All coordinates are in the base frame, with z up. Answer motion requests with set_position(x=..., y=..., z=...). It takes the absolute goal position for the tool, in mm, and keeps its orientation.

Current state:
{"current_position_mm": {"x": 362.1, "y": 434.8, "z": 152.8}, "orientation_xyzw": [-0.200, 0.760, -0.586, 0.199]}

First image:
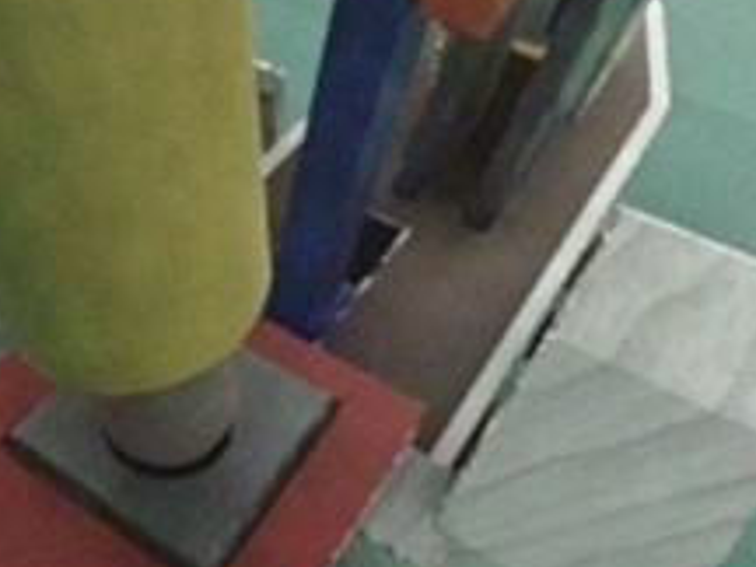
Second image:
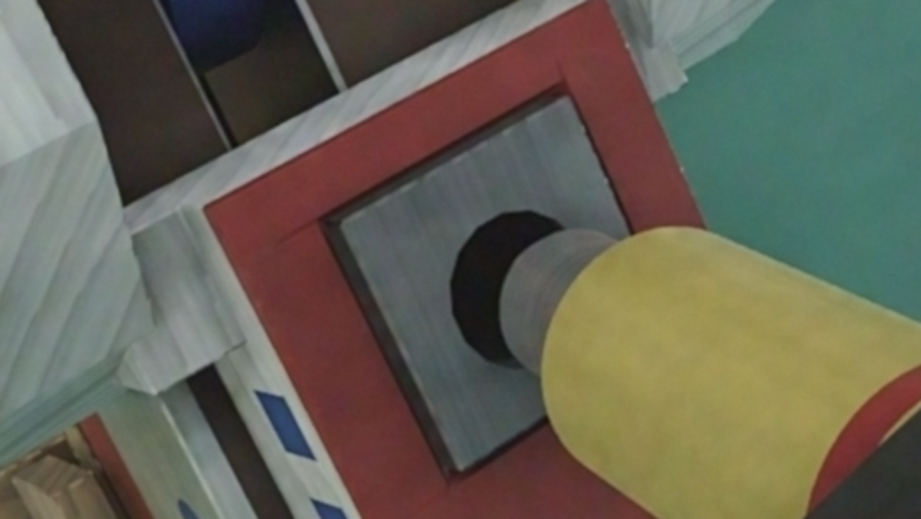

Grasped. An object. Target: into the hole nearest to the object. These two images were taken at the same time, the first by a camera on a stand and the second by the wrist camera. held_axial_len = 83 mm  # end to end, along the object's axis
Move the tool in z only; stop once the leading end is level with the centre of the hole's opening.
set_position(x=362.1, y=434.8, z=149.1)
